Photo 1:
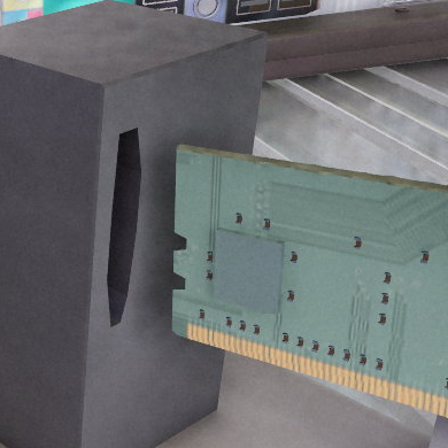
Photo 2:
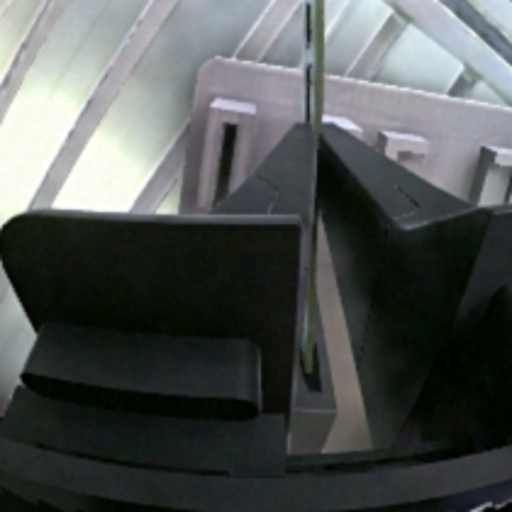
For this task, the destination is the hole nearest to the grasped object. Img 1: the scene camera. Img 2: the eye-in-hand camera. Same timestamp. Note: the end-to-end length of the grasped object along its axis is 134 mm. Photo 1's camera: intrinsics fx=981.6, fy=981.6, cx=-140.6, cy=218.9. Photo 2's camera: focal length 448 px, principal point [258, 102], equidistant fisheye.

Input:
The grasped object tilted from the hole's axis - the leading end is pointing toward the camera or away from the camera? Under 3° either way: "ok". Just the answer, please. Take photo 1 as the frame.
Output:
Toward
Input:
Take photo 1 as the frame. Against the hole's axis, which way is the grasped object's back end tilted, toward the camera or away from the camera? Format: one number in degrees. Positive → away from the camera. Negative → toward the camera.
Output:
6.4
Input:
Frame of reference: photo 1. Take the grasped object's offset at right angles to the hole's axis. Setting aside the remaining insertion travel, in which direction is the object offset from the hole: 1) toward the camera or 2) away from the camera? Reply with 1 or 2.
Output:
2
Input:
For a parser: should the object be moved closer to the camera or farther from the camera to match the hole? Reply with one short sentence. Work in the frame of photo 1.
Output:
It should be moved closer to the camera.
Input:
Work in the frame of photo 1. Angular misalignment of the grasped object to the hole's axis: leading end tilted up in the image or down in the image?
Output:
Down
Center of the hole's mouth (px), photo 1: [123, 231]
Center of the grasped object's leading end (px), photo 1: [174, 242]
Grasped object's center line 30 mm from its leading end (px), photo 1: [388, 292]
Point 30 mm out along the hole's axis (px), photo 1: [301, 307]
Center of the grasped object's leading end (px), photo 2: [305, 339]
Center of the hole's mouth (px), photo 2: [309, 356]
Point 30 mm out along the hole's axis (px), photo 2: [330, 283]
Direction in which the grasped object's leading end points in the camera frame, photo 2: [0.02, 0.98, 0.22]
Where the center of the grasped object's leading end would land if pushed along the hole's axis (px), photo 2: [300, 356]
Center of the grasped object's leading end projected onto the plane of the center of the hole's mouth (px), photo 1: [136, 226]
